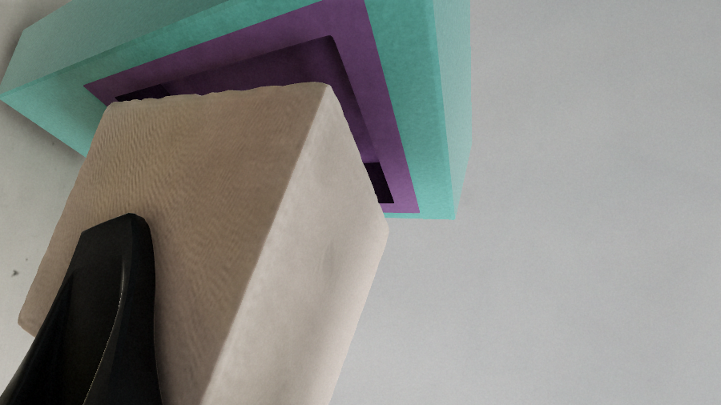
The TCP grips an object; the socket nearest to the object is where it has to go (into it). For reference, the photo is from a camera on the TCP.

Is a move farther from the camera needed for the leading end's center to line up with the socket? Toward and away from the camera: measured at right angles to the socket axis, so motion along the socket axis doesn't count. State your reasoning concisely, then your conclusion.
Leading end at (258, 168), socket at (260, 152)
Gap along the axis ≈ 9.4 mm
Pushed straight in, it lands at (265, 144)
Its miss has a component of 8.6 px closer to the camera
Scale that way ≈ 1.45 px/mm
Offset = 8.6 / 1.45 = 5.9 mm
Answer: Yes
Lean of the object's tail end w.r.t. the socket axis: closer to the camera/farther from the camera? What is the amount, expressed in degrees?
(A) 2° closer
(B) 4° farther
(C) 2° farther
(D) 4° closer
B
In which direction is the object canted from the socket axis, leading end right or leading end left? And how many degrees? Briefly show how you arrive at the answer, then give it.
Leading end at (258, 168)
50 mm back along its center line: (208, 299)
If it were straight, that would be at (217, 301)
The difference has a component of 10.0 px left
At about 2.91 px/mm, that's 10.0 / 2.91 = 3.4 mm
Its tail end leans asin(3.4 / 50) = 4° that way, so its leading end points right
Answer: Right, 4°
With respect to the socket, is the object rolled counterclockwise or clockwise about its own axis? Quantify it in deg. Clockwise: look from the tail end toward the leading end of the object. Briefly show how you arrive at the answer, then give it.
Across its leading end, its midline runs from (179, 164) to (371, 174)
Matched to the socket, that would run from (181, 165) to (370, 173)
So it's rolled about 1° clockwise
Answer: Clockwise, 1°
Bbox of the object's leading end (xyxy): [106, 74, 392, 229]
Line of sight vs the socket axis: 61°
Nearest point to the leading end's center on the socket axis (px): (254, 175)
